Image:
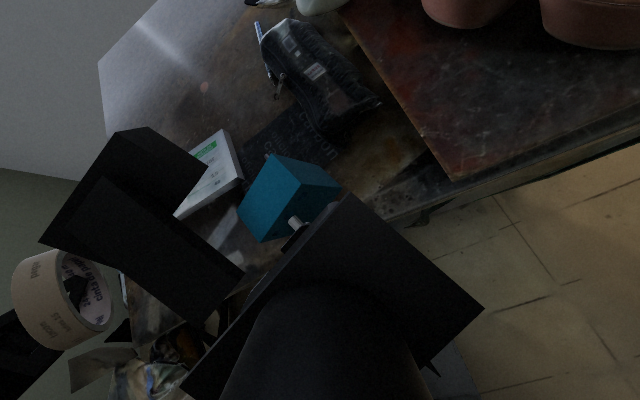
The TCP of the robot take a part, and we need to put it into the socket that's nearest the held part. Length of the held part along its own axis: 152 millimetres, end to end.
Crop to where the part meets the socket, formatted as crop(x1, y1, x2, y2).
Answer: crop(250, 160, 350, 260)
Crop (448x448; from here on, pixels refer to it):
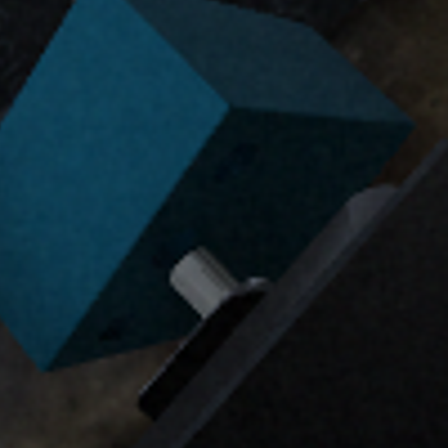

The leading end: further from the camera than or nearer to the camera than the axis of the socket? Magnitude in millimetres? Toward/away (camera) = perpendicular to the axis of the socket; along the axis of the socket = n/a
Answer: Can't tell exactly from this view: probably between 5.0 mm nearer and 5.0 mm further. A closer look or another angle would help.
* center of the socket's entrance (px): [174, 248]
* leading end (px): [189, 266]
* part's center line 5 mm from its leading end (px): [205, 282]
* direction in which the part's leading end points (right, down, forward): [-0.68, -0.64, 0.37]
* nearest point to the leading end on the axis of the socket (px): [189, 265]
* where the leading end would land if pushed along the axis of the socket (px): [175, 249]
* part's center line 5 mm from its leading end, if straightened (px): [204, 283]
